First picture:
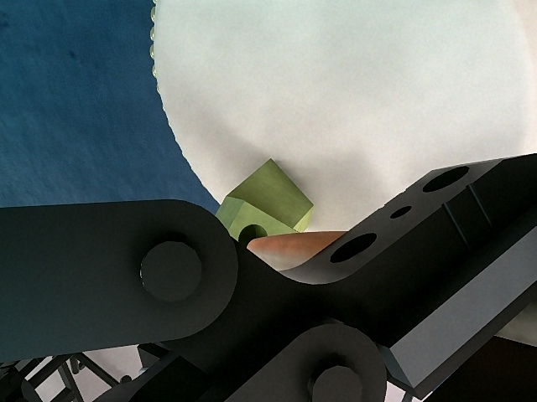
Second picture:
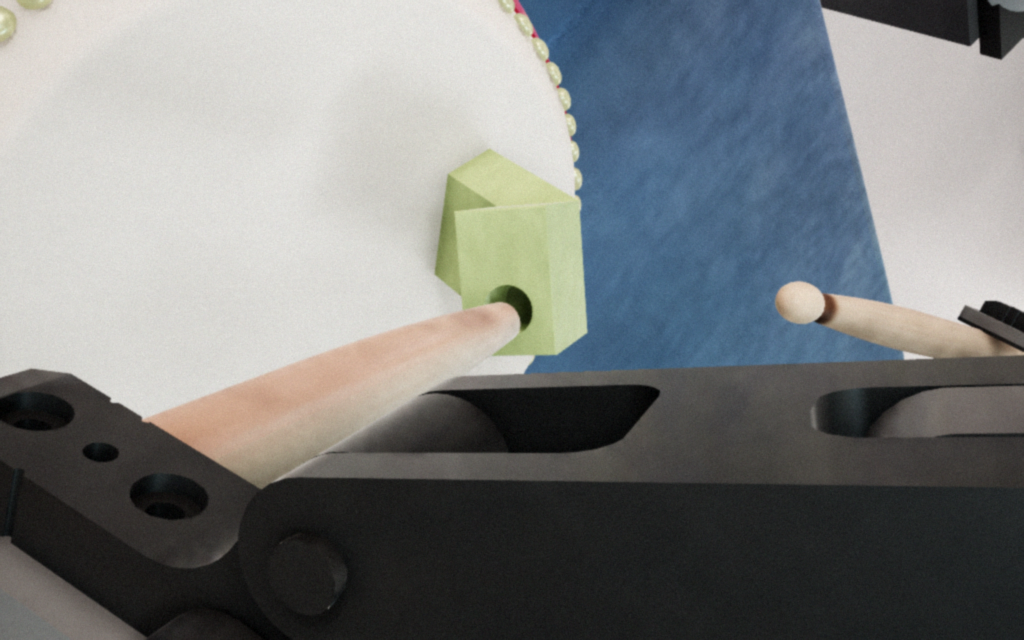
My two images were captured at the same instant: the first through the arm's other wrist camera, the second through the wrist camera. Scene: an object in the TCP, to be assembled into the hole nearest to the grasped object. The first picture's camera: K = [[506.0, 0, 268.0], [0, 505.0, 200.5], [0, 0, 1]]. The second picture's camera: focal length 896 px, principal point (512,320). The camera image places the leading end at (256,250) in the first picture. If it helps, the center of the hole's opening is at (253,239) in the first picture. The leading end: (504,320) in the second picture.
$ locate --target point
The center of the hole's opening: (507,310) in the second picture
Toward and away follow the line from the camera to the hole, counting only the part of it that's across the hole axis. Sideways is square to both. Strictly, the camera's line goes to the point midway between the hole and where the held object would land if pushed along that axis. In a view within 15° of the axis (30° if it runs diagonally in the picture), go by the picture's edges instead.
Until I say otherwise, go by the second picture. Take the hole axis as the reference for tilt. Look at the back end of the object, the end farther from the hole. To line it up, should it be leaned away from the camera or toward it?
Toward it

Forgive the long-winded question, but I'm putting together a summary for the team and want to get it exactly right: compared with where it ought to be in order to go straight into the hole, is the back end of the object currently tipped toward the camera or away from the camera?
Away

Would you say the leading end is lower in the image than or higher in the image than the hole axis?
Lower

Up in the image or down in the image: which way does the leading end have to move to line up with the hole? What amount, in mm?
Up, 1.9 mm

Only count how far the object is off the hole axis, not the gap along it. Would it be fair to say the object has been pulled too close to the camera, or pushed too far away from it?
pulled

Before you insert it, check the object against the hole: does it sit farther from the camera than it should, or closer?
Closer
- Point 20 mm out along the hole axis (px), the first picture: (268,246)
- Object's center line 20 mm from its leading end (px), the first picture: (274,252)
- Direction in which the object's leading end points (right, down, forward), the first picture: [-0.33, 0.05, 0.94]
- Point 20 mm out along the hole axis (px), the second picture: (479,323)
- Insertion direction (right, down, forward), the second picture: [0.31, -0.16, 0.94]
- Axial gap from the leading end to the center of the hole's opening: 12.2 mm
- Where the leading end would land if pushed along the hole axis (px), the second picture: (520,313)
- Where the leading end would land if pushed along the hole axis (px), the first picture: (248,245)

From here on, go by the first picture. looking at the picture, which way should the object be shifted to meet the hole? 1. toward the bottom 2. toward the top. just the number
2

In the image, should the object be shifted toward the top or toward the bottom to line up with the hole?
Toward the top
